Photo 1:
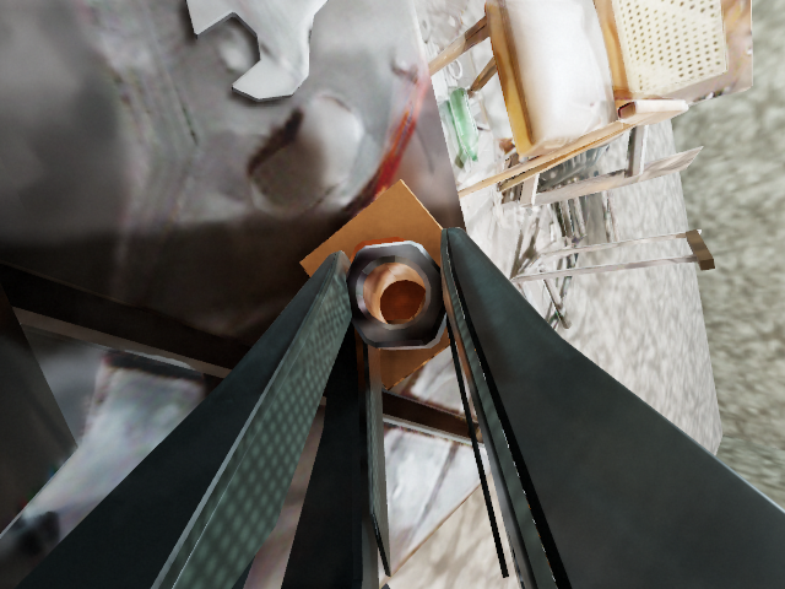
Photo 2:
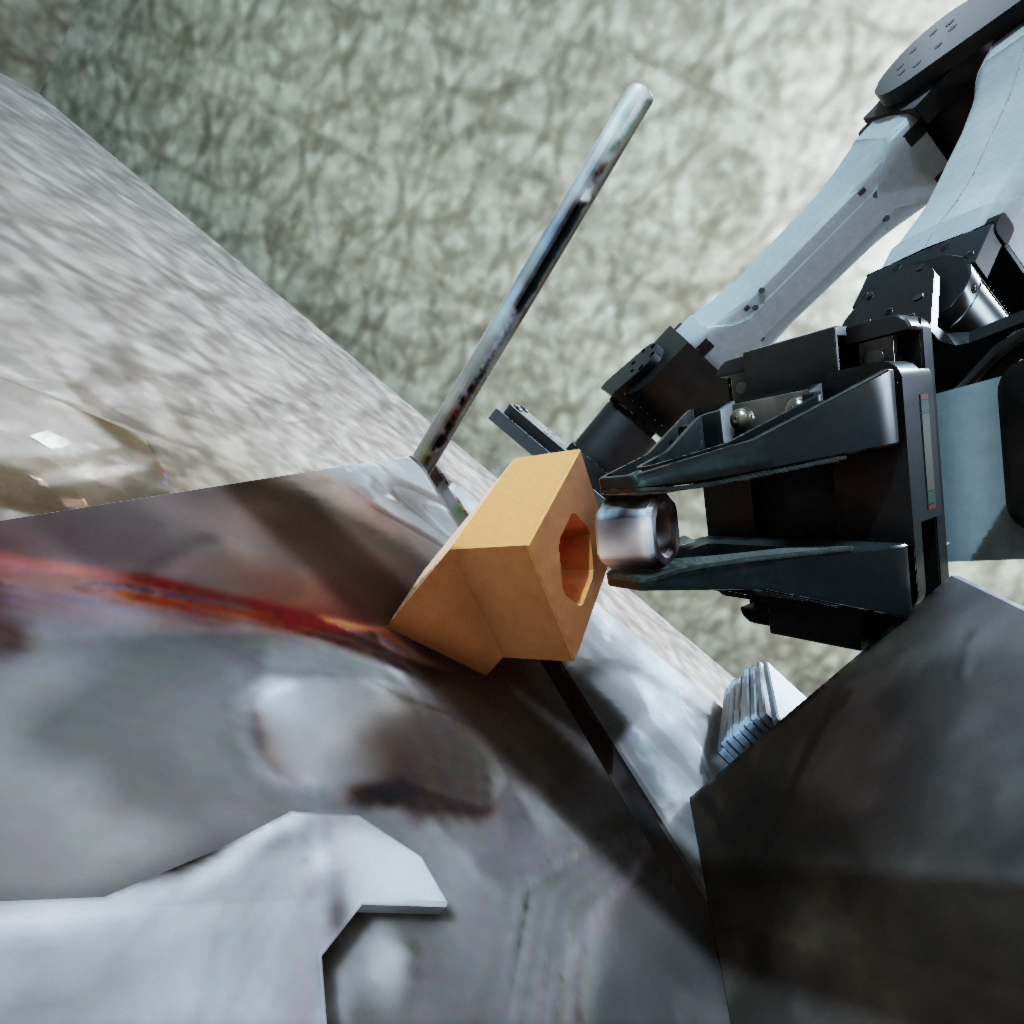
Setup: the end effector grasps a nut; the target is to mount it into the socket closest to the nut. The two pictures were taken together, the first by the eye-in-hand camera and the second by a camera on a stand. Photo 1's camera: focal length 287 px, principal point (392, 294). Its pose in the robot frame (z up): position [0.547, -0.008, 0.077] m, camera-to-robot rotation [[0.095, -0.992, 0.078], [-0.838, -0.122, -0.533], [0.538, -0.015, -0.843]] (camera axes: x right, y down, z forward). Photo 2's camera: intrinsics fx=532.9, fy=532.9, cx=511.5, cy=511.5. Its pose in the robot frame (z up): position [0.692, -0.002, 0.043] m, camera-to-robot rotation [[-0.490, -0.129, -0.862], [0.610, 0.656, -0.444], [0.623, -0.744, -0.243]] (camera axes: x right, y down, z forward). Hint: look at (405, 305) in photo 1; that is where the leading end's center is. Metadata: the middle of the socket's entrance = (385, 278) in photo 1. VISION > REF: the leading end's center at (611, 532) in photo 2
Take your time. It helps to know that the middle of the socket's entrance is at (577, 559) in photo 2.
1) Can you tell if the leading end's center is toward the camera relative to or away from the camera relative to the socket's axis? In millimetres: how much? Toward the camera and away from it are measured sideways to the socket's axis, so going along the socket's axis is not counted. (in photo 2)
8.0 mm away

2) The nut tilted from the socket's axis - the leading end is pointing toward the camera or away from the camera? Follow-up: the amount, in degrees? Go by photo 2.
7.2° away

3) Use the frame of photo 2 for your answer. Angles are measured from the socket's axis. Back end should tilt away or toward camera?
away

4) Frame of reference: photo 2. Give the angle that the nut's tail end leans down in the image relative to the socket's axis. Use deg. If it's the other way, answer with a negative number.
0.9

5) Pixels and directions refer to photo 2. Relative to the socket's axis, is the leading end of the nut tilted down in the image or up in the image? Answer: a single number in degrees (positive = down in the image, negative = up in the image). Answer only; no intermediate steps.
-0.9
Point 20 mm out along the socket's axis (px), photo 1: (363, 264)
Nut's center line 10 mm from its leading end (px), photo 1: (398, 297)
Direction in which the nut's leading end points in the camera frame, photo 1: [0.21, 0.22, 0.95]
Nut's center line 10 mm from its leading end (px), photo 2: (645, 530)
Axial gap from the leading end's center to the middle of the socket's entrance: 7.3 mm
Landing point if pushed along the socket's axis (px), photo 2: (586, 533)
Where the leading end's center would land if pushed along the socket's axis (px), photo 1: (410, 307)
